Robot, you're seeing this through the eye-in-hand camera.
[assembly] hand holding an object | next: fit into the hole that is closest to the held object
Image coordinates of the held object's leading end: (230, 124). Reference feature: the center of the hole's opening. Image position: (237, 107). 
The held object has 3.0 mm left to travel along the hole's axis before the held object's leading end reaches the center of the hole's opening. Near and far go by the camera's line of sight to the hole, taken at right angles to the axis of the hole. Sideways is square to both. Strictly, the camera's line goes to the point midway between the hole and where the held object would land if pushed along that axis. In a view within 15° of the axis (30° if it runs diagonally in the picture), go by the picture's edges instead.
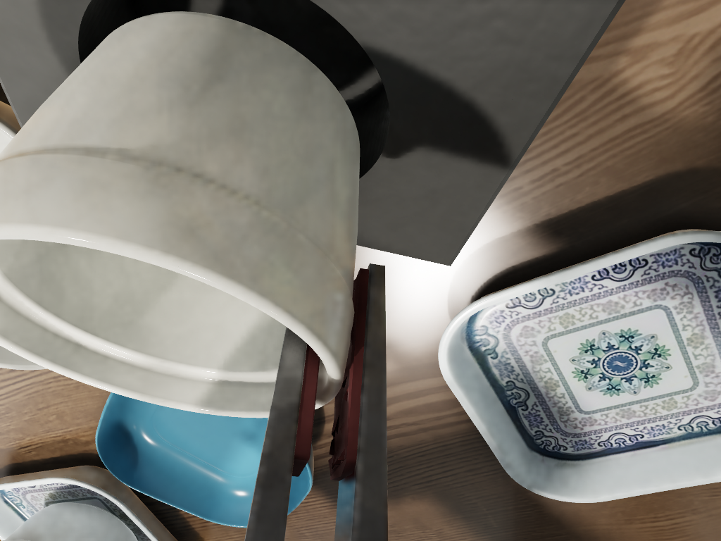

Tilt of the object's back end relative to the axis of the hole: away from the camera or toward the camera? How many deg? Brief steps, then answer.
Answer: If it were straight, the object would be seen about 50° from end-on
It's seen about 50° from end-on
Its back end leans 50 - 50 = 0°
Answer: 0°

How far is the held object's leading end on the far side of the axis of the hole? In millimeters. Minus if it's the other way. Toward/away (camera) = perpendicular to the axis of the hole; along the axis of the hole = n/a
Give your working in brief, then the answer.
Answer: Leading end at (230, 124), hole at (237, 107)
Gap along the axis ≈ 3.0 mm
Pushed straight in, it lands at (233, 116)
Its miss has a component of 10.3 px away from the camera
Scale that way ≈ 2.49 px/mm
Offset = 10.3 / 2.49 = 4.1 mm
Answer: 4.1

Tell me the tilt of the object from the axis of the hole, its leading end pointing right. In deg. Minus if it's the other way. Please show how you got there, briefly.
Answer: Leading end at (230, 124)
50 mm back along its center line: (168, 285)
If it were straight, that would be at (174, 288)
The difference has a component of 6.7 px left
At about 4.63 px/mm, that's 6.7 / 4.63 = 1.4 mm
Its back end leans asin(1.4 / 50) = 2° that way, so its leading end points right
Answer: 2
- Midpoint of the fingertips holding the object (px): (335, 284)
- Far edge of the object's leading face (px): (207, 193)
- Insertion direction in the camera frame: [0.15, -0.86, 0.49]
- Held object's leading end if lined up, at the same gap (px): (234, 115)
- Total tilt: 2°
